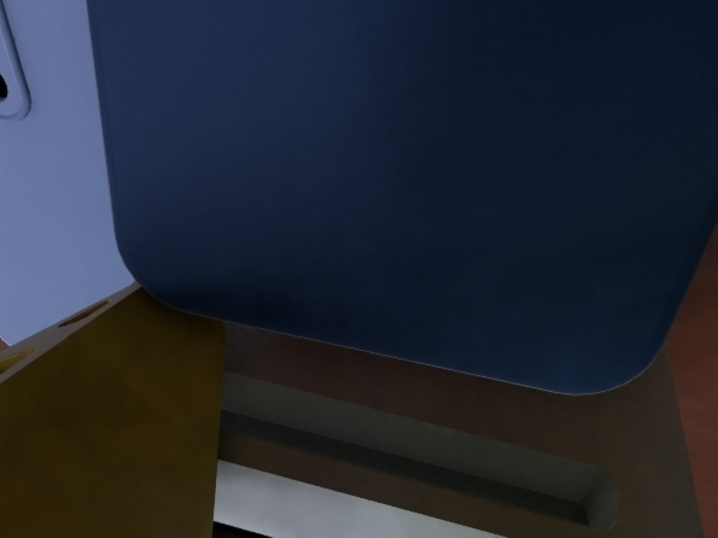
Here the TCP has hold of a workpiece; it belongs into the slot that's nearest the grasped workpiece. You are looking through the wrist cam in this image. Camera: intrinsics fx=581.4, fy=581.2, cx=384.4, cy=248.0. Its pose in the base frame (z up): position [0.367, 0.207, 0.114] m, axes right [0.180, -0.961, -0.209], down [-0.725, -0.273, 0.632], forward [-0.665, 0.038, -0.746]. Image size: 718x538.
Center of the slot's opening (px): (394, 443)
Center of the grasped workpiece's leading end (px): (371, 337)
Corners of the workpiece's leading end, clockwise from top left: (186, 277), (584, 361), (592, 408), (153, 312)
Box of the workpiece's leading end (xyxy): [153, 277, 592, 408]
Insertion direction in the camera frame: [-0.11, 0.74, 0.66]
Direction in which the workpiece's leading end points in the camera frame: [-0.12, 0.86, 0.49]
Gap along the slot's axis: 23.1 mm
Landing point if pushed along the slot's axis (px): (358, 424)
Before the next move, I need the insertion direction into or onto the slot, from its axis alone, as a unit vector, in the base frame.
[-1.00, -0.07, 0.00]
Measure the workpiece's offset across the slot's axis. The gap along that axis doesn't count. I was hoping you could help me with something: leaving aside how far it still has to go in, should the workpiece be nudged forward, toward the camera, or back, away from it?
forward
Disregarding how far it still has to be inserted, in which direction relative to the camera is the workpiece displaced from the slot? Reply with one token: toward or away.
away
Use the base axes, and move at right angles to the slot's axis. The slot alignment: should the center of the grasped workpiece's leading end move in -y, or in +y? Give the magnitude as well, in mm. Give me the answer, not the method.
6.5 mm -y
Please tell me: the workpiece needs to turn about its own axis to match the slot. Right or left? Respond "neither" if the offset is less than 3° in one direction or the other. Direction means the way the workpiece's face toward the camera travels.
neither
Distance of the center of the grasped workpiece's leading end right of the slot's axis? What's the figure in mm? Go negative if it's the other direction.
-6.5
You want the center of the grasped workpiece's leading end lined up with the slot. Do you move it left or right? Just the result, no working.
Right
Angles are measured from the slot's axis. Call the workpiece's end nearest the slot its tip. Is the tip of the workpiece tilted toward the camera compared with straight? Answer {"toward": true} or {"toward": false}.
{"toward": true}
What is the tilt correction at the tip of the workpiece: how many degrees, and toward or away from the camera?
11.9° away from the camera
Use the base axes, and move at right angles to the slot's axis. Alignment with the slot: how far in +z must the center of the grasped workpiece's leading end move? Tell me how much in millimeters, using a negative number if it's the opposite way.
1.8
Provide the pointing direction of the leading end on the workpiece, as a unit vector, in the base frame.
[-0.97, -0.10, 0.20]
